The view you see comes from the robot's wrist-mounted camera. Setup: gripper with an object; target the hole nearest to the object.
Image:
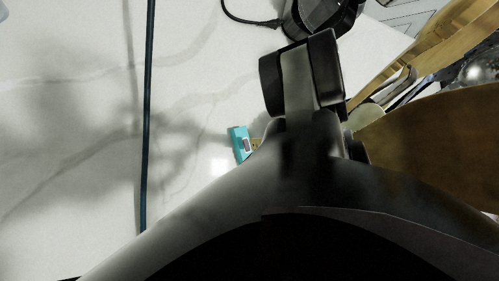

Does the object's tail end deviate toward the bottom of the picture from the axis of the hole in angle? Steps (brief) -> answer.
Leading end at (252, 144)
50 mm back along its center line: (265, 144)
If it were straight, that would be at (265, 142)
The difference has a component of 1.8 px toward the bottom of the picture
At about 0.65 px/mm, that's 1.8 / 0.65 = 2.8 mm
Its tail end leans asin(2.8 / 50) = 3° that way, so its leading end points toward the top of the picture
Answer: Yes

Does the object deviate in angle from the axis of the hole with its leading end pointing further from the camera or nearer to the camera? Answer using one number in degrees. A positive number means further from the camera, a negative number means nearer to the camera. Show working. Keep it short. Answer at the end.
Leading end at (252, 144)
50 mm back along its center line: (265, 144)
If it were straight, that would be at (265, 142)
The difference has a component of 0.2 px nearer to the camera
At about 0.57 px/mm, that's 0.2 / 0.57 = 0.4 mm
Its tail end leans asin(0.4 / 50) = 0° that way
Answer: 0

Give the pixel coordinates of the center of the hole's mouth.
(246, 145)

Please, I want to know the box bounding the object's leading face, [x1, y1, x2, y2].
[249, 138, 255, 149]

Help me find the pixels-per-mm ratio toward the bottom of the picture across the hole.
0.5

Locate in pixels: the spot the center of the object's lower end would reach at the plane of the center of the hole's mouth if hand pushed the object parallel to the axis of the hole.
(245, 145)
